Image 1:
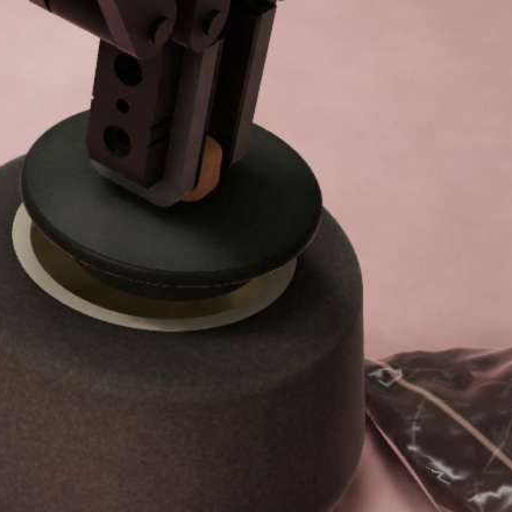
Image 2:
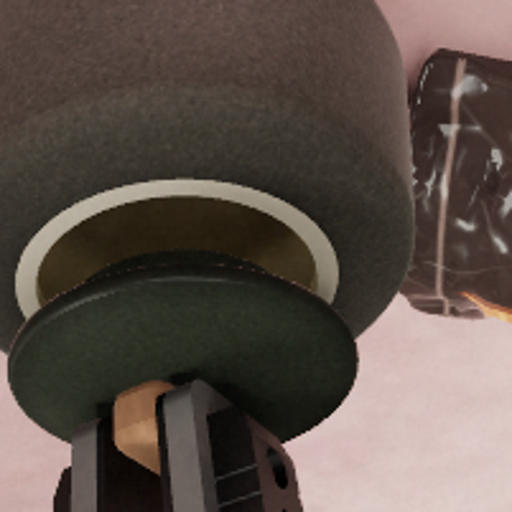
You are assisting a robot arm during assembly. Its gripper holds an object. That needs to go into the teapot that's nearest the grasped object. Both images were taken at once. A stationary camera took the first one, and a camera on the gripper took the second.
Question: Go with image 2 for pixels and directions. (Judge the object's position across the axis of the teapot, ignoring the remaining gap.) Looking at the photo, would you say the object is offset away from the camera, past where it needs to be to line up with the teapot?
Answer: Yes
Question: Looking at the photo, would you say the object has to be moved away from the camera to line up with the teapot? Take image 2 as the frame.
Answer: No
